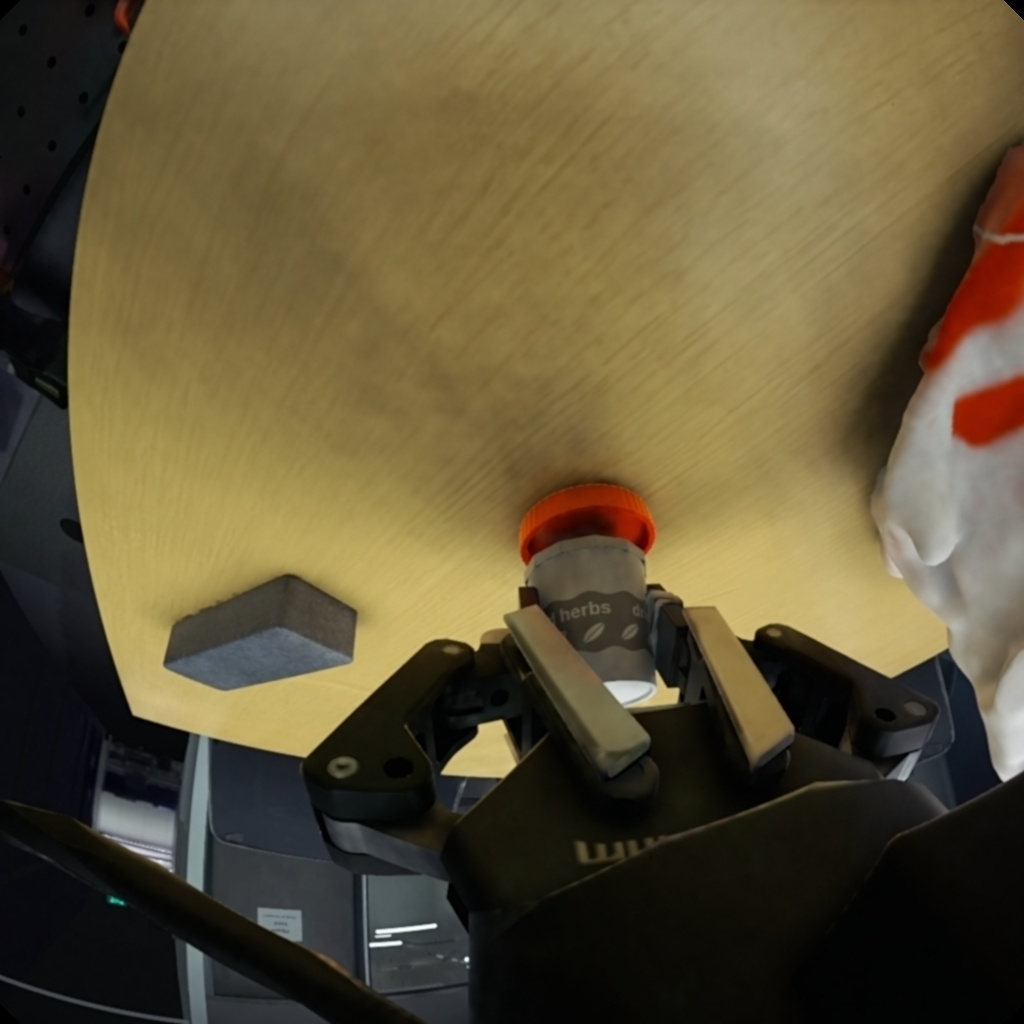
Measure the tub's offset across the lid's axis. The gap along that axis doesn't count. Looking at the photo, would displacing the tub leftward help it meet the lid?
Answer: No

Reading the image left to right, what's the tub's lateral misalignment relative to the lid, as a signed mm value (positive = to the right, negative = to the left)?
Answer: -3 mm

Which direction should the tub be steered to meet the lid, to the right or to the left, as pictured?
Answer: It should be steered to the right.

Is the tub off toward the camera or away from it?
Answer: away

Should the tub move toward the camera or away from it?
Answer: toward

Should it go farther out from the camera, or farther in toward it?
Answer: Farther in toward the camera, 3 mm.
